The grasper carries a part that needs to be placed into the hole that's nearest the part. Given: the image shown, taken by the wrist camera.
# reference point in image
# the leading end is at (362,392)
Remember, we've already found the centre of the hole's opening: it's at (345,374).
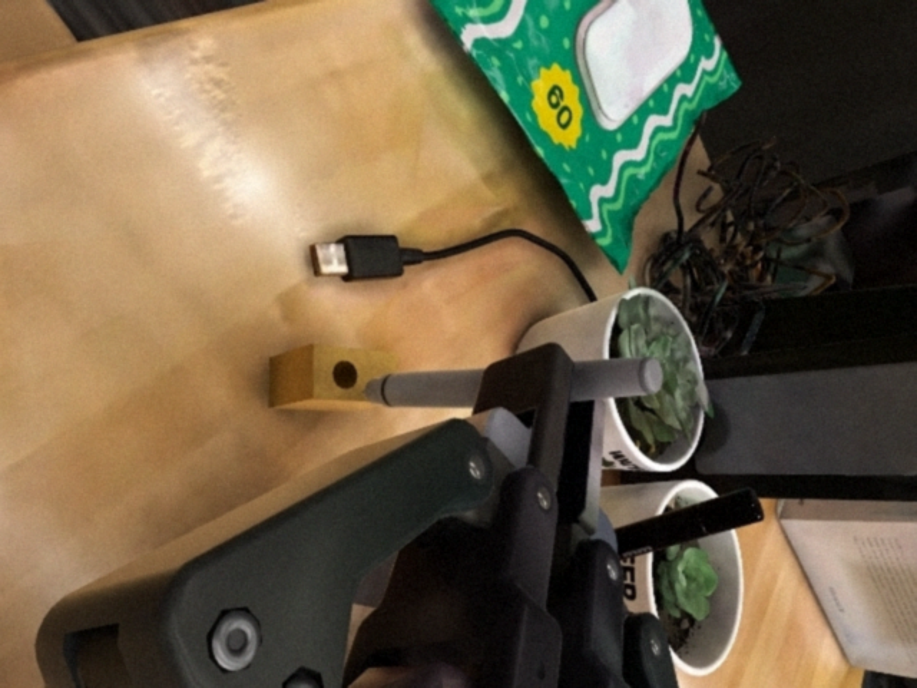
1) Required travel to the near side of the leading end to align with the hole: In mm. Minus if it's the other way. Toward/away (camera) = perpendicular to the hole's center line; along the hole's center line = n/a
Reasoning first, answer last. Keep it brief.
Leading end at (362,392), hole at (345,374)
Gap along the axis ≈ 4.1 mm
Pushed straight in, it lands at (355,393)
Its miss has a component of 5.7 px to the far side
Scale that way ≈ 2.59 px/mm
Offset = 5.7 / 2.59 = 2.2 mm
So: 2.2

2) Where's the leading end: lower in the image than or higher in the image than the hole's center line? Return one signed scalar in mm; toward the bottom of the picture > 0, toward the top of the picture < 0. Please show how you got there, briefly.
Leading end at (362,392), hole at (345,374)
Gap along the axis ≈ 4.1 mm
Pushed straight in, it lands at (355,393)
Its miss has a component of 20.5 px toward the bottom of the picture
Scale that way ≈ 3.09 px/mm
Offset = 20.5 / 3.09 = 6.6 mm
So: 6.6

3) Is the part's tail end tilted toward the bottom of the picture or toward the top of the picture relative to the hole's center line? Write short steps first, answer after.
Leading end at (362,392)
50 mm back along its center line: (472,386)
If it were straight, that would be at (468,370)
The difference has a component of 16.3 px toward the bottom of the picture
At about 3.75 px/mm, that's 16.3 / 3.75 = 4.3 mm
Its tail end leans asin(4.3 / 50) = 5° that way, so its leading end points toward the top of the picture
So: down

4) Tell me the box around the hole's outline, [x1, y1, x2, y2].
[332, 360, 357, 388]

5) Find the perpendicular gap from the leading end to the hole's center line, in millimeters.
7.0 mm
